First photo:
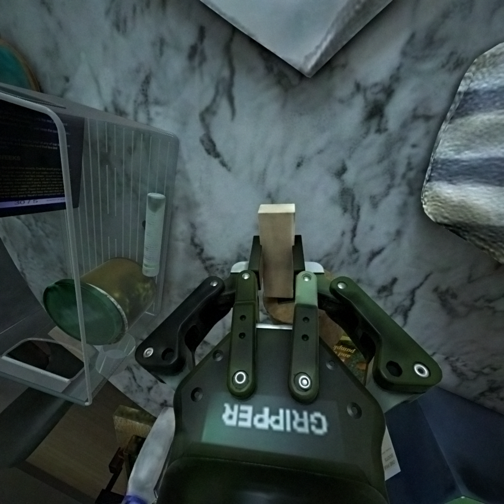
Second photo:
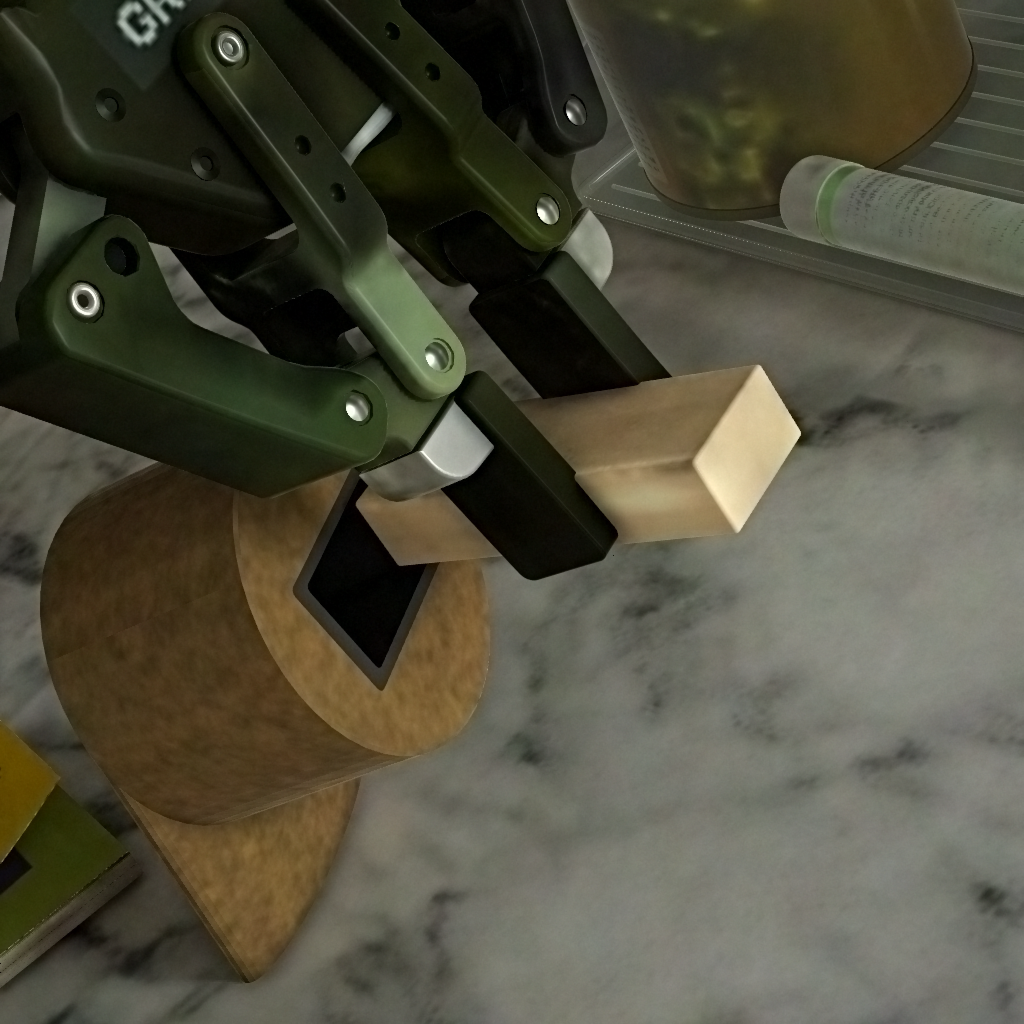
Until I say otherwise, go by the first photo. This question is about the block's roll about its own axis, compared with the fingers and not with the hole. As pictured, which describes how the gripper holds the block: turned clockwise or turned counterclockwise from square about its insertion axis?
It's held turned clockwise from square.
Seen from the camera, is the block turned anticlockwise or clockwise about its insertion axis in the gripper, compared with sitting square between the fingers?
Clockwise
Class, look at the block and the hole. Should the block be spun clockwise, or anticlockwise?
anticlockwise
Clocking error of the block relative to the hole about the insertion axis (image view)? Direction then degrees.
CW 2 deg
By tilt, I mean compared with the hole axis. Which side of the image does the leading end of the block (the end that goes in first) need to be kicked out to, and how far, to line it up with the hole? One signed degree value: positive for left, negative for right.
-15°
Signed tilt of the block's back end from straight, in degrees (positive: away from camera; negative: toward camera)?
+2°
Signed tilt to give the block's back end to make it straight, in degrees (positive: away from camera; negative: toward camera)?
-2°
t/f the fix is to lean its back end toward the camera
true
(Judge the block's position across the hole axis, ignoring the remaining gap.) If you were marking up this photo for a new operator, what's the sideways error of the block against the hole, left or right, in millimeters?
Left, 16.2 mm
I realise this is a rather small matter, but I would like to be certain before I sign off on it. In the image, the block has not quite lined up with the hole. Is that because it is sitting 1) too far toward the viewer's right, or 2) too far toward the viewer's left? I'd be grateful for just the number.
2
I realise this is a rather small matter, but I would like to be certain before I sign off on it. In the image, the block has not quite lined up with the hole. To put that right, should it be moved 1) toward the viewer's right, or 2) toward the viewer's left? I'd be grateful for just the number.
1
